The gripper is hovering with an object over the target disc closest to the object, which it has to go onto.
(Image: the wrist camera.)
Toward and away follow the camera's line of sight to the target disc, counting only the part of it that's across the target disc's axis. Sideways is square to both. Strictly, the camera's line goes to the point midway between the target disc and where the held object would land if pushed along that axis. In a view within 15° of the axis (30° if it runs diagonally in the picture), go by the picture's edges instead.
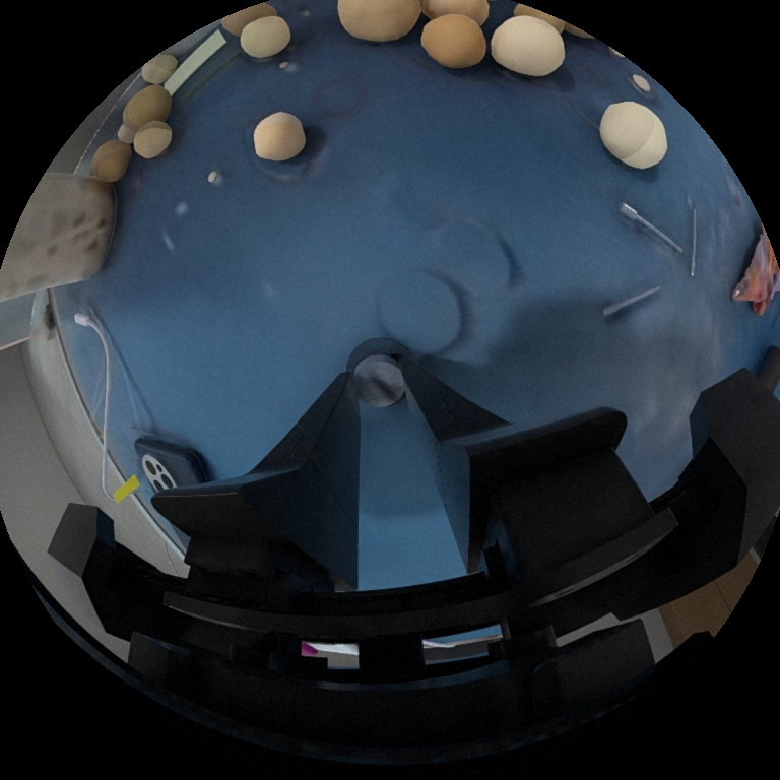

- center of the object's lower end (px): (379, 377)
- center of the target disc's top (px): (380, 373)
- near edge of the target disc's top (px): (399, 343)
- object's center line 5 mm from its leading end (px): (379, 384)
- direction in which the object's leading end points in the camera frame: [-0.06, -0.52, 0.85]
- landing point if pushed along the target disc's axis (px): (381, 373)
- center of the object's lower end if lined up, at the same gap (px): (378, 377)
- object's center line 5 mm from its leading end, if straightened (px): (376, 381)

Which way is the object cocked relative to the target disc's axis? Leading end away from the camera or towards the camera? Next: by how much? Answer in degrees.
towards, 3°

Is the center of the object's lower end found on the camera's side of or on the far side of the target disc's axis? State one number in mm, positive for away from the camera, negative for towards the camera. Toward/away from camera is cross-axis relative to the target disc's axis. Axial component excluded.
-0.2
